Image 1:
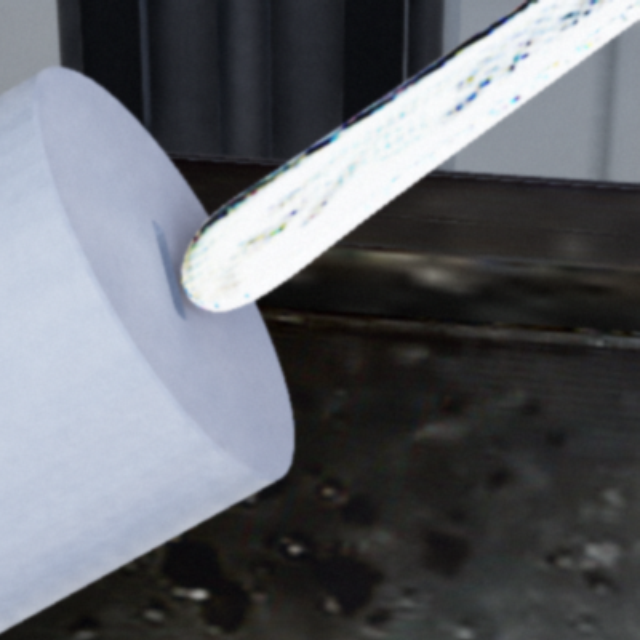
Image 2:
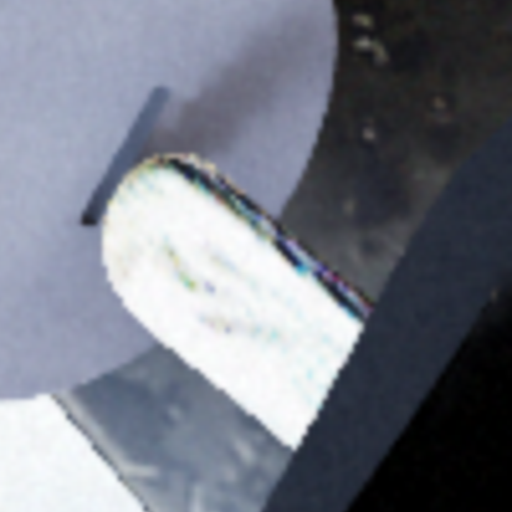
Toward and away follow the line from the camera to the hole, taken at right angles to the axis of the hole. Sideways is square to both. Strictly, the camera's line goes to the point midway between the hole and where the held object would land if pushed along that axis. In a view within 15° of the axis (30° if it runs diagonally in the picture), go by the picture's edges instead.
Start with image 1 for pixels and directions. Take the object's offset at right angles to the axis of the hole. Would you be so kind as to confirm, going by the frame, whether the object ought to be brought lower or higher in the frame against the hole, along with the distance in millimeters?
Higher, 3.7 mm
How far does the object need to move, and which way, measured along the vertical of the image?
3.7 mm toward the top
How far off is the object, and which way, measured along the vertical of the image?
3.7 mm toward the bottom
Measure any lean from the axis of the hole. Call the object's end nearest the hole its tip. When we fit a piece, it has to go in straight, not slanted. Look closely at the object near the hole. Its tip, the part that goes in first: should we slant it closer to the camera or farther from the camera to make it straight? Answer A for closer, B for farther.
A
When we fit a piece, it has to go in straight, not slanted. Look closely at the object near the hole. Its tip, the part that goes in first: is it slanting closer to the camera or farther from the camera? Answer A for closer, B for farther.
B
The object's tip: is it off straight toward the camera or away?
Away, by 2°.
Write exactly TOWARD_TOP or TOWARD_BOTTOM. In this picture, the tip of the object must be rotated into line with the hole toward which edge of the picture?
TOWARD_TOP
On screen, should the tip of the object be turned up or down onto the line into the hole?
up
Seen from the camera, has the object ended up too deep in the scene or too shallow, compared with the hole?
Too shallow
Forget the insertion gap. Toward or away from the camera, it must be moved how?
Away from the camera
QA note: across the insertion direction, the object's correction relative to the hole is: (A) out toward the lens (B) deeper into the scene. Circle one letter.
B
